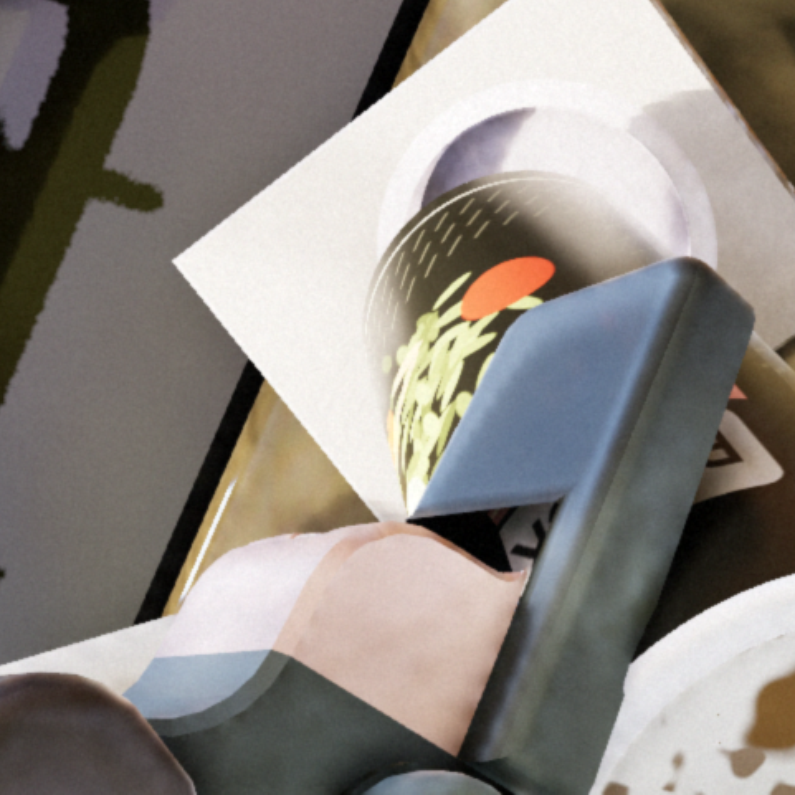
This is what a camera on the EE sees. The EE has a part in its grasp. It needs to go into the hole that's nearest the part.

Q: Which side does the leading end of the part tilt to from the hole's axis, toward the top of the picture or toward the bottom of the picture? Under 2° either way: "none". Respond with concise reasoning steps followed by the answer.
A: Leading end at [518, 321]
50 mm back along its center line: [632, 516]
If it were straight, that would be at [460, 461]
The difference has a component of 60.8 px toward the bottom of the picture
At about 10.49 px/mm, that's 60.8 / 10.49 = 5.8 mm
Its back end leans asin(5.8 / 50) = 7° that way, so its leading end points toward the top of the picture
So: up
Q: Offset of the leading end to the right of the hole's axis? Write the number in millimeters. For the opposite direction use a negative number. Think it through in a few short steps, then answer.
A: Leading end at [518, 321], hole at [545, 252]
Gap along the axis ≈ 19.1 mm
Pushed straight in, it lands at [532, 287]
Its miss has a component of 12.8 px to the left
Scale that way ≈ 7.16 px/mm
Offset = 12.8 / 7.16 = 1.8 mm
So: -1.8
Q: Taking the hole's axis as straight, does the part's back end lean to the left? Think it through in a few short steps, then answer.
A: Leading end at [518, 321]
50 mm back along its center line: [632, 516]
If it were straight, that would be at [460, 461]
The difference has a component of 169.1 px to the right
At about 11.09 px/mm, that's 169.1 / 11.09 = 15.2 mm
Its back end leans asin(15.2 / 50) = 18° that way, so its leading end points to the left
So: no
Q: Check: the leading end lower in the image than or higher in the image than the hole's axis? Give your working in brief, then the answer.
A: Leading end at [518, 321], hole at [545, 252]
Gap along the axis ≈ 19.1 mm
Pushed straight in, it lands at [532, 287]
Its miss has a component of 35.1 px toward the bottom of the picture
Scale that way ≈ 7.03 px/mm
Offset = 35.1 / 7.03 = 5.0 mm
So: lower
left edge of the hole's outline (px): [401, 250]
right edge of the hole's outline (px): [692, 255]
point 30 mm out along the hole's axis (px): [524, 303]
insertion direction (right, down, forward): [0.09, -0.21, 0.97]
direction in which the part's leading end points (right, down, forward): [-0.22, -0.32, 0.92]
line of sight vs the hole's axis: 12°
